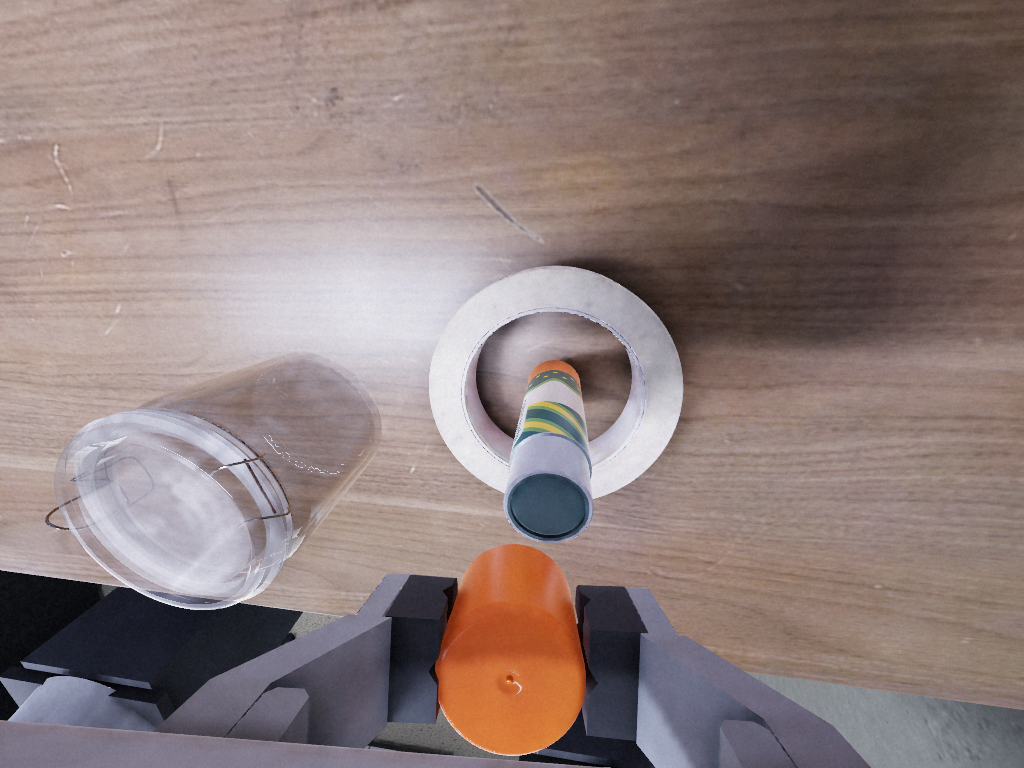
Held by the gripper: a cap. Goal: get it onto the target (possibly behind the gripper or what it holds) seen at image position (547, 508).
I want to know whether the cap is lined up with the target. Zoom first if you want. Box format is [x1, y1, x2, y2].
[370, 330, 800, 760]
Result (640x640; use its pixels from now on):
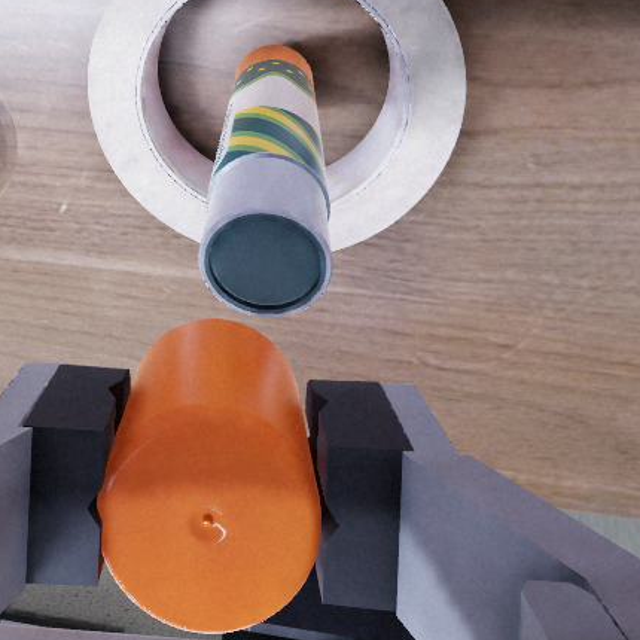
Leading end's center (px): [214, 401]
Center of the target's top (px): [264, 265]
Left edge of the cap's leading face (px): [131, 391]
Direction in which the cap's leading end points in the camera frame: [0.04, 0.00, 1.00]
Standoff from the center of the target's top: 19 mm
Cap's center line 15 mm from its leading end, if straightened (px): [201, 501]
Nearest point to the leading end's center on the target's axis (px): [260, 348]
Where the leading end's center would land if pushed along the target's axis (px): [226, 314]

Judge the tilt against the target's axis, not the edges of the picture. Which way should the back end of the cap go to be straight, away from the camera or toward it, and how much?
Away from the camera, 20 degrees.

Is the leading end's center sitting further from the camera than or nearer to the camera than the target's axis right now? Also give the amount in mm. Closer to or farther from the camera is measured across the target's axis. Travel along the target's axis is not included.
12 mm further

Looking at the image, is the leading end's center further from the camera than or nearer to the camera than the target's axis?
Further

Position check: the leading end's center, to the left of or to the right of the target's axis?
Left

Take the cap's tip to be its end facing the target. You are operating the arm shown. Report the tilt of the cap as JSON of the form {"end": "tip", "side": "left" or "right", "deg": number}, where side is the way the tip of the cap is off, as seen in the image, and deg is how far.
{"end": "tip", "side": "left", "deg": 3}

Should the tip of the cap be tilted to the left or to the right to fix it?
The tip should be tilted to the right.
